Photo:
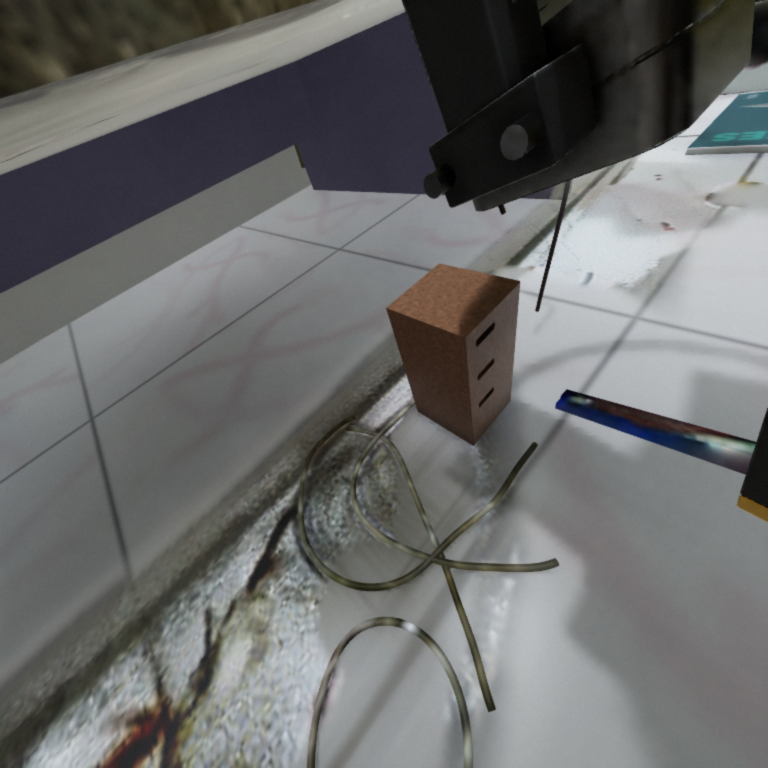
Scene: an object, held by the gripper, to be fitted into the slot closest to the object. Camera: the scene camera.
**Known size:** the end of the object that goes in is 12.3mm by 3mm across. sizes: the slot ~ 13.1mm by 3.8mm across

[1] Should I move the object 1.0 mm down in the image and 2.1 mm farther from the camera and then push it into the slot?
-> Not yet. Tilt the object's rear end 6° down in the image and 7° farther from the camera, pivoting on its leading end. Turn it 15° counterclockwise, as seen from its rear end. Then make that move, and slide it straight in.
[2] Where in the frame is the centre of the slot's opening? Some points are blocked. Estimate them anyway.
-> [486, 369]
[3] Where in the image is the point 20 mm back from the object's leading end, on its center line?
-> [623, 418]
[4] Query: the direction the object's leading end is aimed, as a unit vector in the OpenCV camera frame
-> [-0.64, -0.29, 0.71]
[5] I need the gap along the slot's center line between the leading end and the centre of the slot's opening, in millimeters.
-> 32.1
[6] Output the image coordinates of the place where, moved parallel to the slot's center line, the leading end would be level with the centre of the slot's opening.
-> [485, 366]
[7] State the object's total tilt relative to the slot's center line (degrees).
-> 10
